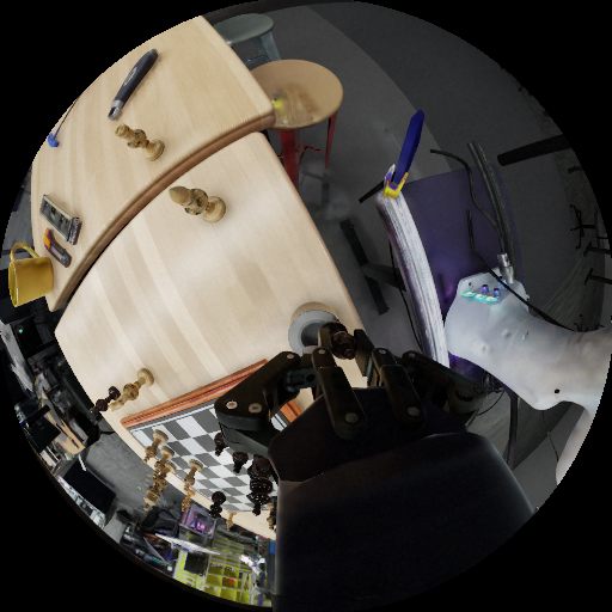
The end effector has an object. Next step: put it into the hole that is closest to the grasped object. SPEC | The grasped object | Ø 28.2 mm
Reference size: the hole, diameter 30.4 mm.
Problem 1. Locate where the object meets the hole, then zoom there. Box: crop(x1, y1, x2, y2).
crop(270, 270, 400, 400)
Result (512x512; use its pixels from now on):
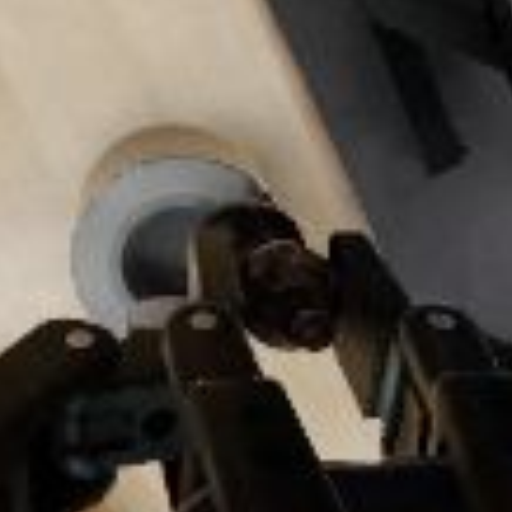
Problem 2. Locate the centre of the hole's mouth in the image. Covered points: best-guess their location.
(181, 263)
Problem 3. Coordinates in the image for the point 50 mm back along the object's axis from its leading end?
(292, 306)
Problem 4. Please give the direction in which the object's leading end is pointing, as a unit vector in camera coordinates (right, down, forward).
[-0.06, -0.05, 1.00]
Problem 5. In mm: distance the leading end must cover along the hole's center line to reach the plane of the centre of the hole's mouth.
Can't tell exactly from this far: about 0 to 9 mm. A closer look would help.
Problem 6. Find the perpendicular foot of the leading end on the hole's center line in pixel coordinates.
(183, 273)
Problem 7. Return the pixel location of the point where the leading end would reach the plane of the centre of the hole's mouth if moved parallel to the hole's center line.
(240, 246)
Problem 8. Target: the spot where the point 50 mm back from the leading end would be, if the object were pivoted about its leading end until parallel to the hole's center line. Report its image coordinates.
(280, 355)
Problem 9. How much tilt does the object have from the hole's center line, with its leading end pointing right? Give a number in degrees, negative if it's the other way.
-5
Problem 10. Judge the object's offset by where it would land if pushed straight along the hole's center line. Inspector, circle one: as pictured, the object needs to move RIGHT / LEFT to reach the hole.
Left
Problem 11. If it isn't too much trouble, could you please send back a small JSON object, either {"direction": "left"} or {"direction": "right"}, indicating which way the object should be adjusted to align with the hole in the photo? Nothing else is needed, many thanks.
{"direction": "left"}
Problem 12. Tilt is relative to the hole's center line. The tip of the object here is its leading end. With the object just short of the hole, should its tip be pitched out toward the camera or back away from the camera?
Out toward the camera
